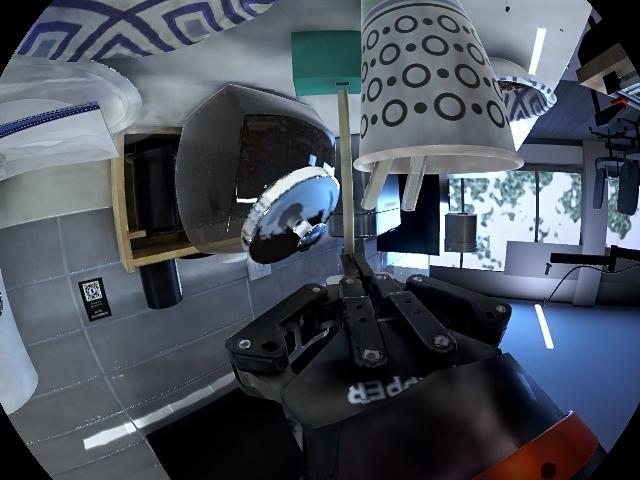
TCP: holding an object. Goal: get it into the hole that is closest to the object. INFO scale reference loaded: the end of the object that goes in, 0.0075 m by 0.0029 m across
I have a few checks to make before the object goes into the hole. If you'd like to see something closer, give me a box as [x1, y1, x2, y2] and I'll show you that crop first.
[280, 50, 380, 150]
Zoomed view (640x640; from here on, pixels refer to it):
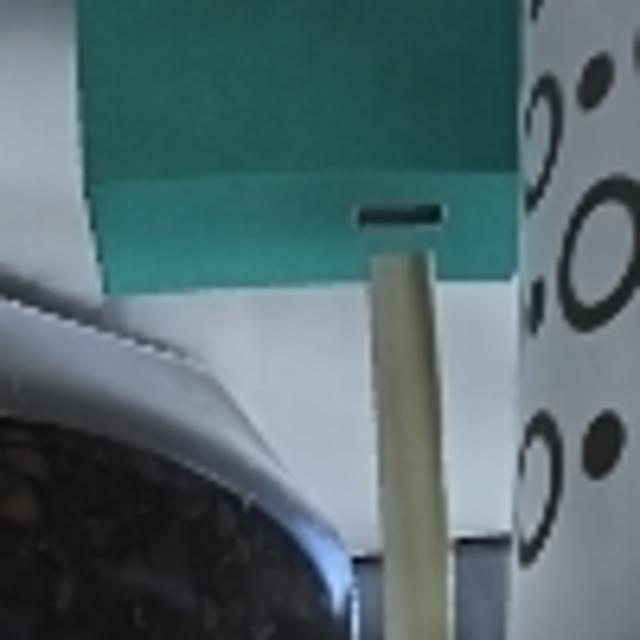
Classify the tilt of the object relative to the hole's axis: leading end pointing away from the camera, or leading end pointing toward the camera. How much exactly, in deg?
away, 1°
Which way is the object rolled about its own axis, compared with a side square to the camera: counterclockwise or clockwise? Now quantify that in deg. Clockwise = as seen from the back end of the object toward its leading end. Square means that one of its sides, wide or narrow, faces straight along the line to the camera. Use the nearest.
Hard to tell from this view: probably between 17° clockwise and 28° counterclockwise. I'd look again from closer, or from another side.
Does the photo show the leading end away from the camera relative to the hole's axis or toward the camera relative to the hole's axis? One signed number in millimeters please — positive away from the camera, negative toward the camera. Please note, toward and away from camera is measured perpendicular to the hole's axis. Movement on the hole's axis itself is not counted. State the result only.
-3.1
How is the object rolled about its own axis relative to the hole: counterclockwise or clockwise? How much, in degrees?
Unclear from this view: probably between 5° counterclockwise and 50° counterclockwise. A closer look or another angle would help.
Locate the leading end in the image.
[399, 257]
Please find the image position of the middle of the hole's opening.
[398, 217]
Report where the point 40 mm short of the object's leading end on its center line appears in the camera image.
[420, 585]
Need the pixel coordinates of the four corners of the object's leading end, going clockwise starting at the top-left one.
[365, 256], [429, 249], [433, 259], [369, 266]
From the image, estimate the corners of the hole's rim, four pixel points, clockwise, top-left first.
[357, 208], [444, 207], [438, 226], [354, 227]
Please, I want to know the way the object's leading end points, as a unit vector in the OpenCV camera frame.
[-0.04, -0.99, -0.15]
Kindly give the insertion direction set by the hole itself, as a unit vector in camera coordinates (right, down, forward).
[-0.06, -0.98, -0.17]
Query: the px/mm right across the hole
8.7
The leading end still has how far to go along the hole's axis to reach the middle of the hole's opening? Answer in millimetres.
6.9 mm
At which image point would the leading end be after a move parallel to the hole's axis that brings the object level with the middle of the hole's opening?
[394, 206]
